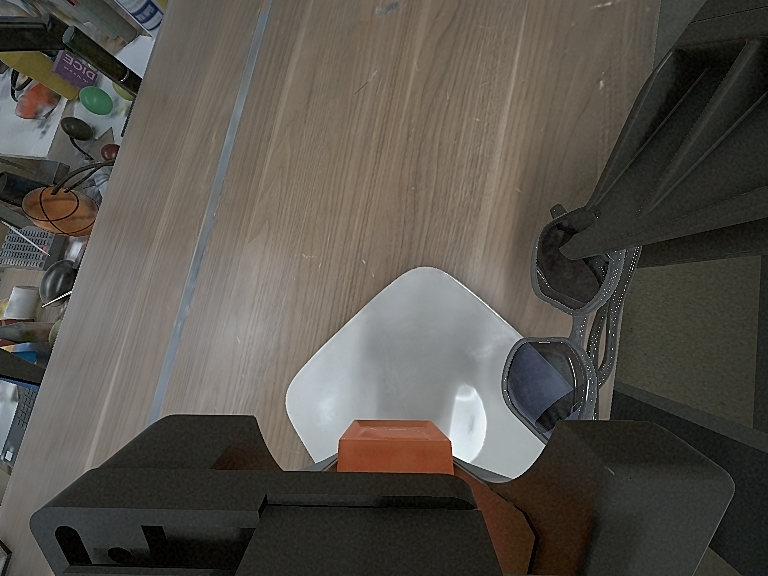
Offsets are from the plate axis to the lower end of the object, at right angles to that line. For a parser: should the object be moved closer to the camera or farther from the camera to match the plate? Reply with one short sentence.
It should be moved closer to the camera.
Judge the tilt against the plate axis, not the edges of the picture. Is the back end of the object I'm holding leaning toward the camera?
Yes.
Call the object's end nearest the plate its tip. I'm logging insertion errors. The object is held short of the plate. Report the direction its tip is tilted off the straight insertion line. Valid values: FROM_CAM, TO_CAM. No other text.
FROM_CAM
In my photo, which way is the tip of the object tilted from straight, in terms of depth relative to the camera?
Away from the camera
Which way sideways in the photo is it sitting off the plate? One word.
left
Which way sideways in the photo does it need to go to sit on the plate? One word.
right
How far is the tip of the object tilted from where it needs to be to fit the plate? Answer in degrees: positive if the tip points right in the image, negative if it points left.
-9°
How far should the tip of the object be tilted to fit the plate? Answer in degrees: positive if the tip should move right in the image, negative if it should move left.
+9°
